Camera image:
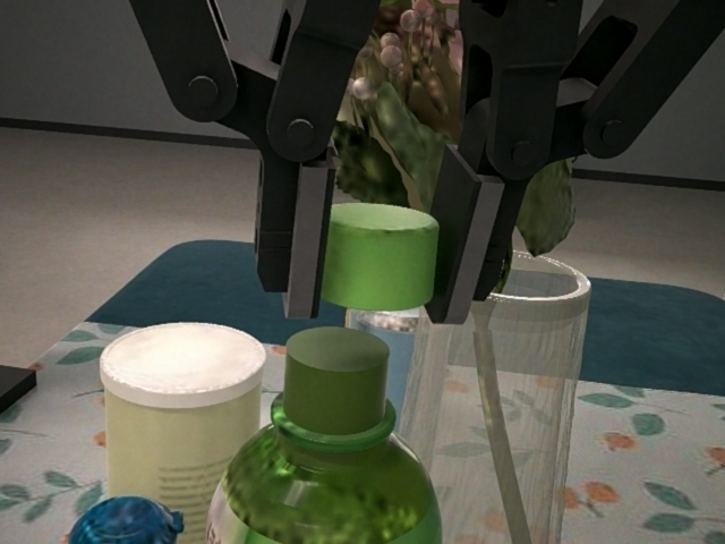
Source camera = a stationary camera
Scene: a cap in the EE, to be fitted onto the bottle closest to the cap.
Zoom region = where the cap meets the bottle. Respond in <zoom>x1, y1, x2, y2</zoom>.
<zoom>260, 180, 540, 460</zoom>
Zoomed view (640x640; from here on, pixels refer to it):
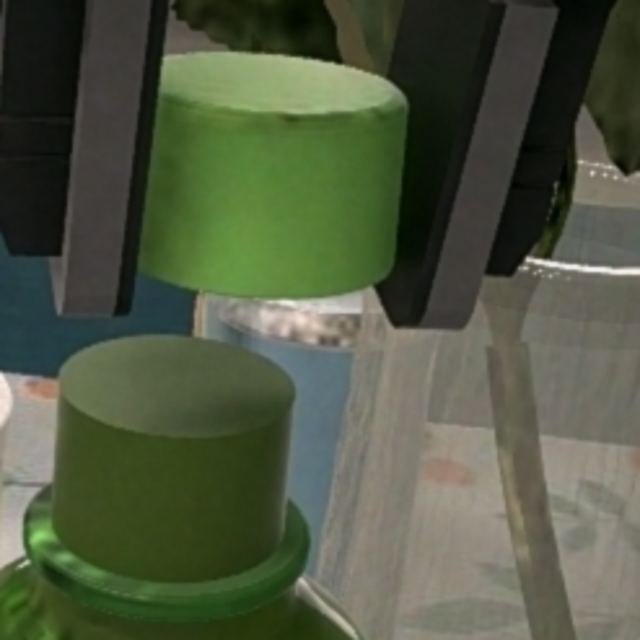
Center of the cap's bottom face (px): [252, 250]
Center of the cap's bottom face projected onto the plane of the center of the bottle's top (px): [239, 402]
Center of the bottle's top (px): [177, 382]
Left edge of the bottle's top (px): [57, 373]

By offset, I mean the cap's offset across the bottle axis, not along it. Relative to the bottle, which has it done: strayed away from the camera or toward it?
toward

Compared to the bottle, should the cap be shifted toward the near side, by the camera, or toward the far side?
Toward the far side, 3.8 mm.
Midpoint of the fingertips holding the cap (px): [256, 223]
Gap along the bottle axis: 17.4 mm
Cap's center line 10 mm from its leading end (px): [260, 157]
